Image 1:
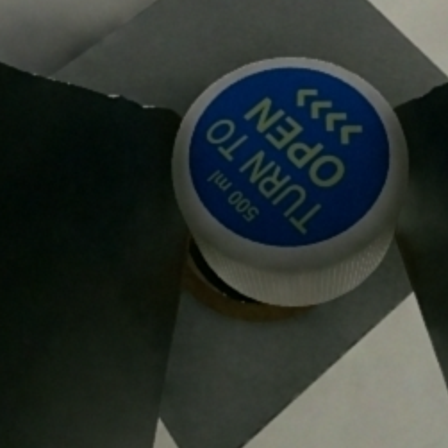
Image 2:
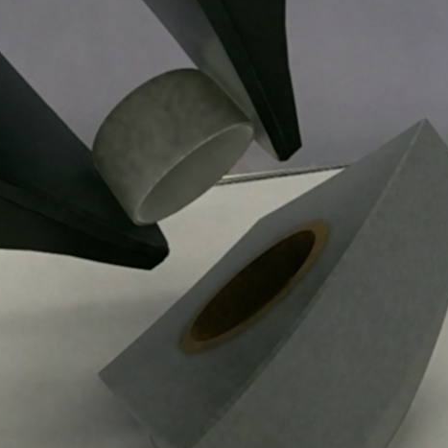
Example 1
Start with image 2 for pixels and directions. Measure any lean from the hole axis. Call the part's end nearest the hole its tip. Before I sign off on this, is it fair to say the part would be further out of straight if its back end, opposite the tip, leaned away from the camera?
Yes
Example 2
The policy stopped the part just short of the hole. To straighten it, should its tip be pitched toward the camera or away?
Its tip should be pitched away from the camera.
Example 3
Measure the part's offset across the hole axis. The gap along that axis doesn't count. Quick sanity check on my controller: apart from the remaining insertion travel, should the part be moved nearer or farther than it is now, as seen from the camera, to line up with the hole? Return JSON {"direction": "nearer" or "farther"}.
{"direction": "farther"}
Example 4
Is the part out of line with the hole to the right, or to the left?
right
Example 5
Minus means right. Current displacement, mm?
-6 mm
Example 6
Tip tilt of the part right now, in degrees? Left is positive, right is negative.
+2°
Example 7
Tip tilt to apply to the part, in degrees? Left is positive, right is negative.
-2°
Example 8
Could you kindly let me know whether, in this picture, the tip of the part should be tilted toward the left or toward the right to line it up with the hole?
The tip should be tilted toward the right.
